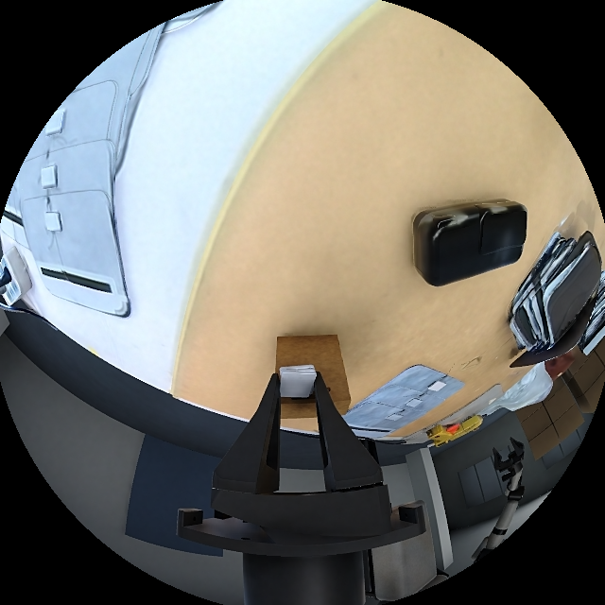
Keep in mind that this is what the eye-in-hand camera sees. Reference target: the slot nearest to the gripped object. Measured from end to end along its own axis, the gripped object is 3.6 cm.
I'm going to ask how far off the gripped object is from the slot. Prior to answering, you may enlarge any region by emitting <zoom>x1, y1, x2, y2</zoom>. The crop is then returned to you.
<zoom>220, 330, 350, 460</zoom>
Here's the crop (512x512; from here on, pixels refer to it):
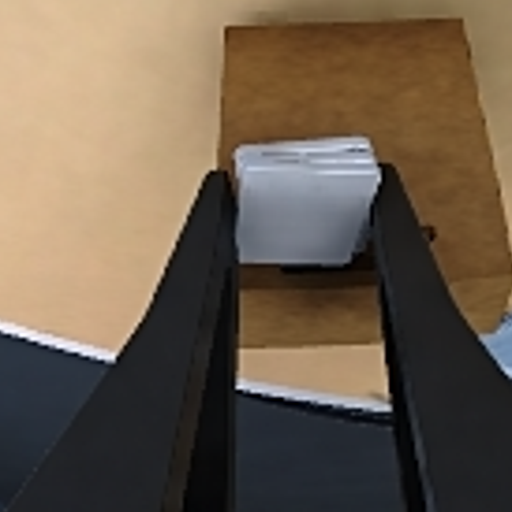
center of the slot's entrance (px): (359, 249)
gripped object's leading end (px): (307, 252)
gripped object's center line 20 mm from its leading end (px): (306, 201)
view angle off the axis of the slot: 29°
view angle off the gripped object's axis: 25°
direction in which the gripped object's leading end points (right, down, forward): [-0.01, 0.76, 0.65]
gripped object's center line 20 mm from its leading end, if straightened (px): (305, 194)
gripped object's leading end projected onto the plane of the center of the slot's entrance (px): (307, 252)
